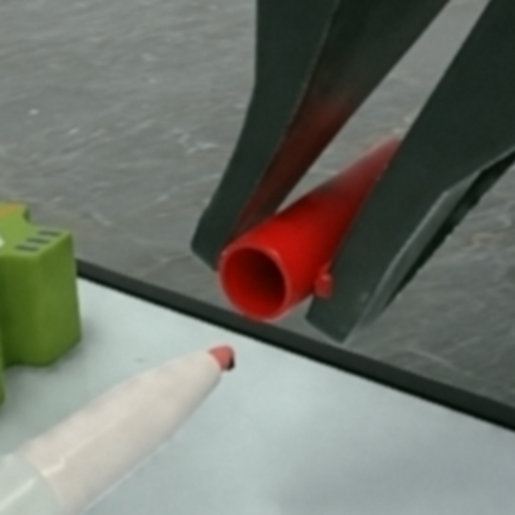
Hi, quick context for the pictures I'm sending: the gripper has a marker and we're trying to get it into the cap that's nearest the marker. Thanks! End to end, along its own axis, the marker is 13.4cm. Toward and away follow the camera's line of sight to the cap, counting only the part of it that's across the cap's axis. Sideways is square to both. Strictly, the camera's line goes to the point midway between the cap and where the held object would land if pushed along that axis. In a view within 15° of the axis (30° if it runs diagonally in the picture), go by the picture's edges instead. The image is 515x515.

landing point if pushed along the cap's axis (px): (277, 316)
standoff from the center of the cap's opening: 10.2 mm
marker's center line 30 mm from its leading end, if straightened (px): (67, 474)
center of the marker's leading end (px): (231, 350)
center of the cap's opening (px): (254, 281)

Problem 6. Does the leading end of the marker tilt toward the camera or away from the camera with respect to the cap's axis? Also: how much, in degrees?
toward, 7°

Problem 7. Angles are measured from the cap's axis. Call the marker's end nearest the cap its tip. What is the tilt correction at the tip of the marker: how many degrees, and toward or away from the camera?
7° away from the camera
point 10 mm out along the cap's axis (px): (208, 314)
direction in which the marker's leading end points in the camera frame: [0.67, -0.33, 0.67]
